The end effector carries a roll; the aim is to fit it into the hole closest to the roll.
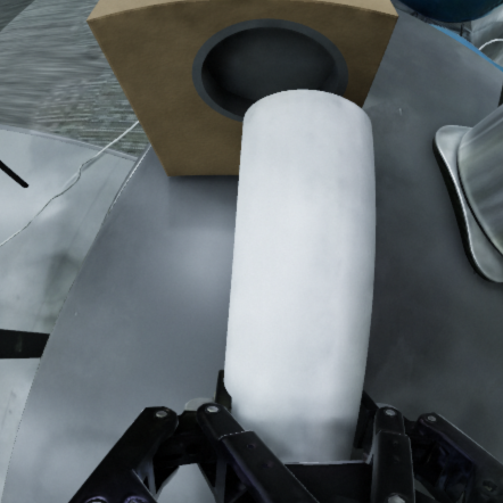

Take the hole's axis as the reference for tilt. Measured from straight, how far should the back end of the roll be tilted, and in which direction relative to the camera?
8°, toward the camera
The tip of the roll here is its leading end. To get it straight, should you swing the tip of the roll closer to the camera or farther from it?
farther
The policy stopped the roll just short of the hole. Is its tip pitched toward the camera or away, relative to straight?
Its tip is pitched toward the camera.
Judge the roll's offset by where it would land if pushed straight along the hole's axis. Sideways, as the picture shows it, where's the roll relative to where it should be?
Too far right
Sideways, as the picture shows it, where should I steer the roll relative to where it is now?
Further left
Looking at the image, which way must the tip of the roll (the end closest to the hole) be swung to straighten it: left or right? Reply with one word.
left
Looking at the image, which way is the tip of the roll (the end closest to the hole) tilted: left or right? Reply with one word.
right
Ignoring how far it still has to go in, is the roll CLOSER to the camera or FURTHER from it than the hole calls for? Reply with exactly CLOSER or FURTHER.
FURTHER
